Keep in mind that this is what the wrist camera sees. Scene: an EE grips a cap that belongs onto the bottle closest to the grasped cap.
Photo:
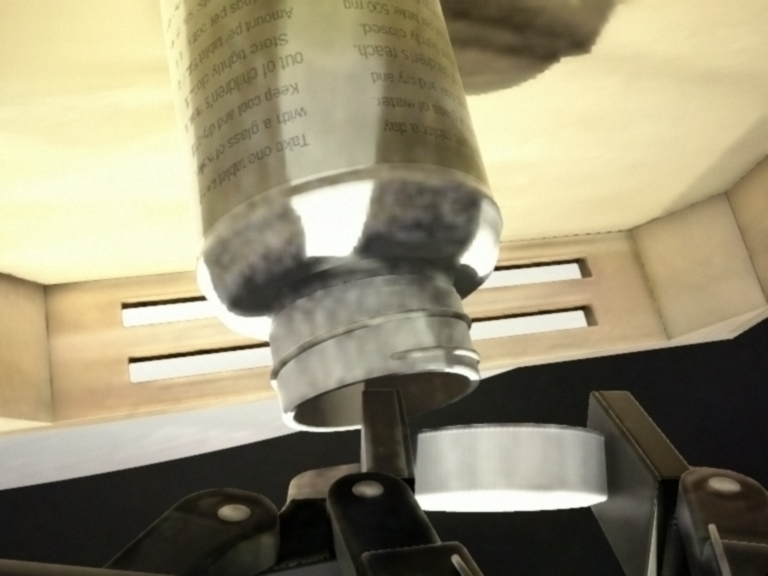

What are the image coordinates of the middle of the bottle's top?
(382, 402)

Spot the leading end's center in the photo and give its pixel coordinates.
(495, 440)

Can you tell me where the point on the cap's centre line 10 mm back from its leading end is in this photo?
(498, 495)

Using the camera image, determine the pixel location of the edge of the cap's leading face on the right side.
(605, 438)

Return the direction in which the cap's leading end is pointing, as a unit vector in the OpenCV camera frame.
[-0.01, -0.95, 0.31]

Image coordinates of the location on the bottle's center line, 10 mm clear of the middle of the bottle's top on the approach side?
(394, 459)

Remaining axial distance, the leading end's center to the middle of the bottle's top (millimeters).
7.9 mm

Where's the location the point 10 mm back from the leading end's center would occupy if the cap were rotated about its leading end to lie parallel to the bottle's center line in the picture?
(509, 494)

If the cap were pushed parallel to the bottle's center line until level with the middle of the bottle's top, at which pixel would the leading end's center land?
(485, 400)

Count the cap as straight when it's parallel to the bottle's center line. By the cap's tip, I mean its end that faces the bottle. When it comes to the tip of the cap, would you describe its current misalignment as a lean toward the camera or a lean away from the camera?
Toward

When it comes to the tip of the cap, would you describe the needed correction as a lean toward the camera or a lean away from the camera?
Away

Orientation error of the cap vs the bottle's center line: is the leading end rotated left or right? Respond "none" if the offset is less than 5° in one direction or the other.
right

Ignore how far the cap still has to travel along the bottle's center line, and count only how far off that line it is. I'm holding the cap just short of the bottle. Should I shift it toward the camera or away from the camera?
I should shift it toward the camera.

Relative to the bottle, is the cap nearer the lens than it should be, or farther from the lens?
Farther

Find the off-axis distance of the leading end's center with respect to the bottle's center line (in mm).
24.4 mm
